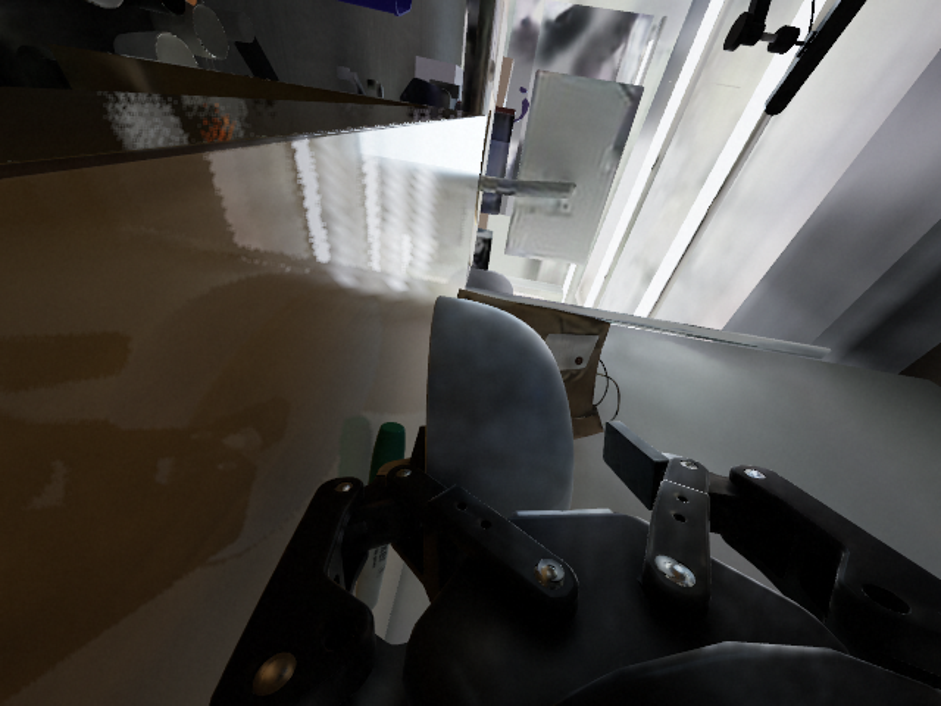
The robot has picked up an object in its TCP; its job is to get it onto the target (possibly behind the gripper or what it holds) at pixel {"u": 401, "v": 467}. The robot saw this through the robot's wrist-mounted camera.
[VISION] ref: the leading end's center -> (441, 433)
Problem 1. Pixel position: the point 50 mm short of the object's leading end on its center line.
(518, 432)

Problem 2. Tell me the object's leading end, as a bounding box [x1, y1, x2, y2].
[423, 296, 447, 612]

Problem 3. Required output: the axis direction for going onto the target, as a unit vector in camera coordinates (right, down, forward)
[-0.98, -0.18, 0.02]

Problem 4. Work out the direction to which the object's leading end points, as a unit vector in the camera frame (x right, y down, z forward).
[-1.00, 0.01, -0.03]

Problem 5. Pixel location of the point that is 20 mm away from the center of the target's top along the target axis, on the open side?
(432, 472)

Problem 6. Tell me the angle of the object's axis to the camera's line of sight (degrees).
86°

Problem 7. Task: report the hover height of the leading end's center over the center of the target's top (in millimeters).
20.9 mm

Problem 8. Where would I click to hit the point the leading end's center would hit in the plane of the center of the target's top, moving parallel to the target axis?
(409, 427)

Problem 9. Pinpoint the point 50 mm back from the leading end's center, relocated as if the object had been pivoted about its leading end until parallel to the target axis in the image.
(517, 447)

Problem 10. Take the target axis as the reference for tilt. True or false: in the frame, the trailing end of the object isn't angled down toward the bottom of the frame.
True

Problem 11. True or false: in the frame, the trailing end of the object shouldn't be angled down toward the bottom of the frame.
False

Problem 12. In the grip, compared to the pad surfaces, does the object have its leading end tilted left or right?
left

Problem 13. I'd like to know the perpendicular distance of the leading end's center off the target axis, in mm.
25.0 mm
